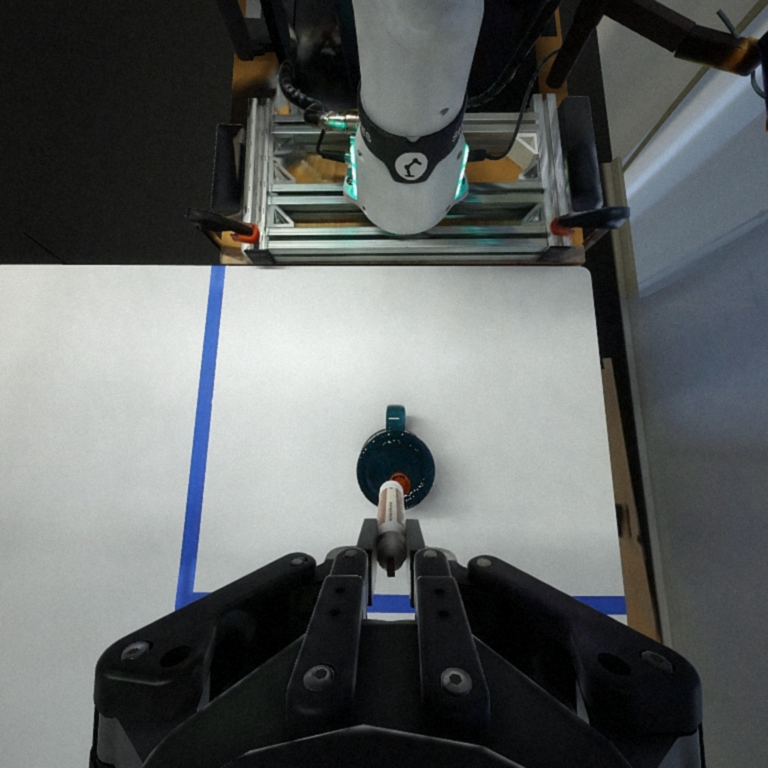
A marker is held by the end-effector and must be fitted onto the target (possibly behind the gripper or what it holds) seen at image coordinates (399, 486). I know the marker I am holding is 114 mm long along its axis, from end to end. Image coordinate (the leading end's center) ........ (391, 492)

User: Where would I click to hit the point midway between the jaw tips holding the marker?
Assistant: (391, 539)
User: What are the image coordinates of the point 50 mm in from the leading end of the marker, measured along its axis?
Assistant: (391, 516)
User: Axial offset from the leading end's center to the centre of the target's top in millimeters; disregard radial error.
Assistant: Unclear when looking along the axis: probably 3 to 30 mm. A side view would help.
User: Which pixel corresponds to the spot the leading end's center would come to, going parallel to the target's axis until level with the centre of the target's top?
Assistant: (391, 489)
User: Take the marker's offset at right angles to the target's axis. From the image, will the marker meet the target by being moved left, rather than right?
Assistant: No
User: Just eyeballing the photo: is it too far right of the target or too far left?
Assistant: It's too far left.
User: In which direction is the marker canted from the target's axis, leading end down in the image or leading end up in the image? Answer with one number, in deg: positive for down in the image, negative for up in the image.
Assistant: -5
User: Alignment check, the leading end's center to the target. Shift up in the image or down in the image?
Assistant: Up
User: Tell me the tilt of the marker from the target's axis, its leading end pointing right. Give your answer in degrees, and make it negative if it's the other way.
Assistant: 1
